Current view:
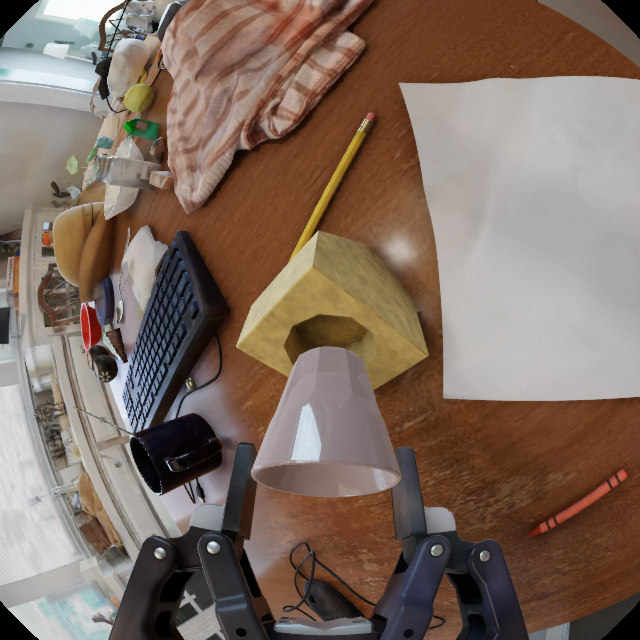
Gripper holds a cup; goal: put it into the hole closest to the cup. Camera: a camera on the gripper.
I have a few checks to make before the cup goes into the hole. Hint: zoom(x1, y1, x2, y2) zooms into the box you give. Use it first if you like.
zoom(130, 250, 440, 560)
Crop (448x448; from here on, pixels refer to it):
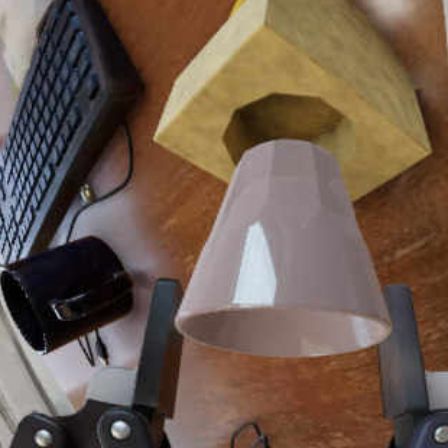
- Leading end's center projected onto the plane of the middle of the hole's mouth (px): (289, 148)
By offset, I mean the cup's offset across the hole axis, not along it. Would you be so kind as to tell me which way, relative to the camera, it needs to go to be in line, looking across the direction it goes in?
Toward the camera
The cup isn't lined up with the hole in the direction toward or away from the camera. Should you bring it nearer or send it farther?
Nearer
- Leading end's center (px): (288, 170)
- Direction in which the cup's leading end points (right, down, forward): [0.04, -0.70, 0.71]
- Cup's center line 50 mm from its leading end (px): (284, 314)
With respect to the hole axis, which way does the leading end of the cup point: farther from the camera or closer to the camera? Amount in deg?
Closer, 5°
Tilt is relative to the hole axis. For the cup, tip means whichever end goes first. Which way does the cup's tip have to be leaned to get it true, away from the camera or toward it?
Away
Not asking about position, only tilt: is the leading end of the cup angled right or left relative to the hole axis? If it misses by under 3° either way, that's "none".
none
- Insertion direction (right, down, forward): [0.06, -0.64, 0.76]
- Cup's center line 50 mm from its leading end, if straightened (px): (280, 309)
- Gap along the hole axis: 10 mm
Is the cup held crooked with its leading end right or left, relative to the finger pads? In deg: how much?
Right, 1°
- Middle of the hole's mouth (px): (289, 144)
